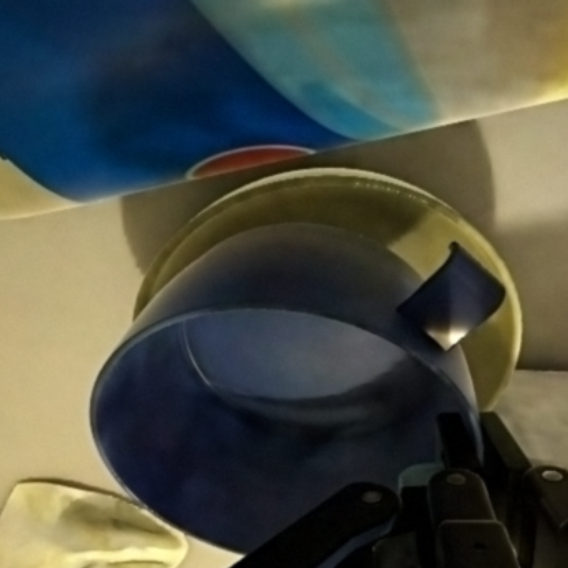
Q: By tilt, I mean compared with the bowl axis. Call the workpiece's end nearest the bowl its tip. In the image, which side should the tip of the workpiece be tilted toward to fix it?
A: Left
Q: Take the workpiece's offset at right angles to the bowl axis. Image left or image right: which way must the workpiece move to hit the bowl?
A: Image right
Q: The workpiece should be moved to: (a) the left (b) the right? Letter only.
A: b
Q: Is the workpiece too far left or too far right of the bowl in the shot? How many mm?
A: Left, 7 mm
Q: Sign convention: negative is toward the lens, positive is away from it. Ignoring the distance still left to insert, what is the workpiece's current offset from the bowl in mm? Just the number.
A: -17
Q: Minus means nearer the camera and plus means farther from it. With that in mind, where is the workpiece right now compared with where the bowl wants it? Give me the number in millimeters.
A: -17 mm
